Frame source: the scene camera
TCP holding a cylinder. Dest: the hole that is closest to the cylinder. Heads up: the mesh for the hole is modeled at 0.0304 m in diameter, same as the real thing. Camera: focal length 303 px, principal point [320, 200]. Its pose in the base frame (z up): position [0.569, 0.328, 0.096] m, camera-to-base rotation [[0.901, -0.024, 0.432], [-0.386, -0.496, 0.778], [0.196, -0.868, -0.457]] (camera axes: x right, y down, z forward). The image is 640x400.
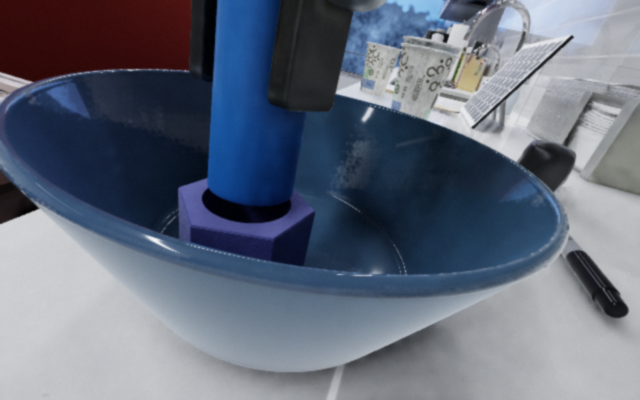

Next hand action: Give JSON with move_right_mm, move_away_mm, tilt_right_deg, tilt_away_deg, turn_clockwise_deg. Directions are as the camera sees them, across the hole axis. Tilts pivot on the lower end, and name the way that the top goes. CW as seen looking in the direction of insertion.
{"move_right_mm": -0.7, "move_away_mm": -3.9, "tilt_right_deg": -1, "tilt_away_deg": -3, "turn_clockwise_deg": 0}
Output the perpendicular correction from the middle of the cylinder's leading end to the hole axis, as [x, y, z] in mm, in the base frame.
[-1.6, -3.6, 0.0]
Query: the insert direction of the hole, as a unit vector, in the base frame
[0.00, 0.00, -1.00]
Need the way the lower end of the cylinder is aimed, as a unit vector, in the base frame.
[-0.03, -0.05, -1.00]
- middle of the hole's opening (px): [248, 199]
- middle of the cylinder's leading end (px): [251, 187]
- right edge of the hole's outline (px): [291, 203]
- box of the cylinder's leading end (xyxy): [207, 171, 292, 206]
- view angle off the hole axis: 61°
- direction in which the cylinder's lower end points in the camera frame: [-0.20, 0.89, 0.40]
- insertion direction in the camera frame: [-0.20, 0.87, 0.46]
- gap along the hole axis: 2.7 mm
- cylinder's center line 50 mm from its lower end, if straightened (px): [267, 31]
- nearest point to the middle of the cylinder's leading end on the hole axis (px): [248, 192]
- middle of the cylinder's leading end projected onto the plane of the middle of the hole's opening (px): [250, 194]
